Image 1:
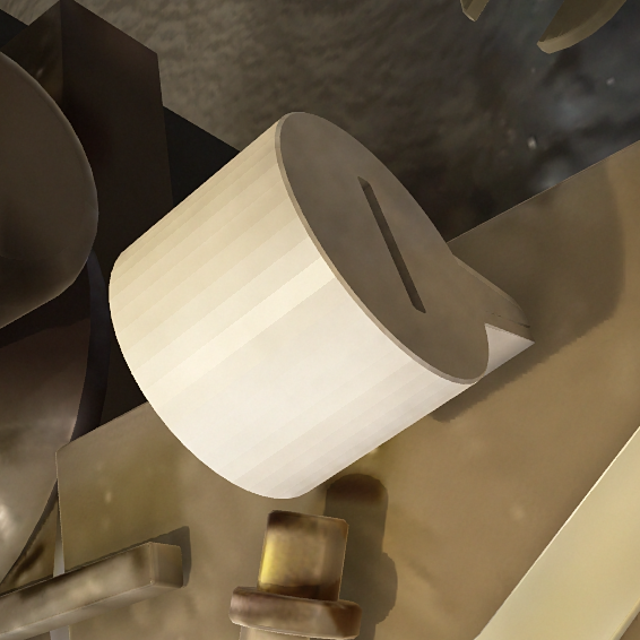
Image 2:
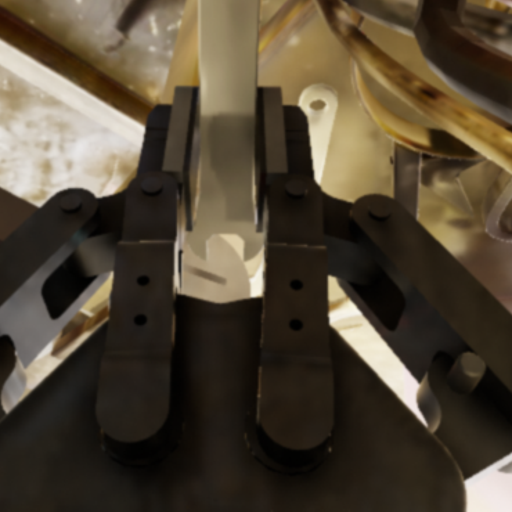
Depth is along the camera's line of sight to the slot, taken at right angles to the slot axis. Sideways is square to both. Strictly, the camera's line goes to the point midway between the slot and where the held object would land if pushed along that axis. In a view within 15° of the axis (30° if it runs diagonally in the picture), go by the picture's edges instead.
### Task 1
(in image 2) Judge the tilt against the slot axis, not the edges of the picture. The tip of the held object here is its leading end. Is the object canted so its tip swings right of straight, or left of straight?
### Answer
Right
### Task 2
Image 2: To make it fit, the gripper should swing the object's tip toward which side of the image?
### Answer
Left
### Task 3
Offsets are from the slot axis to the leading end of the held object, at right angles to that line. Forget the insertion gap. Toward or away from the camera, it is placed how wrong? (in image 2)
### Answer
Too much toward the camera
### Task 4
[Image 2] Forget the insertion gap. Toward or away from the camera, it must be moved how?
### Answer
Away from the camera
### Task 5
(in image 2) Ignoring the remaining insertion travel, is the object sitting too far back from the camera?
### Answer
No.
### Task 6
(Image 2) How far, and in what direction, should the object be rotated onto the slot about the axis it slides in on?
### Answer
2 degrees clockwise
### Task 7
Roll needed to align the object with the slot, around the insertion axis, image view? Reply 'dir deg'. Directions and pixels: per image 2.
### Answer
cw 2
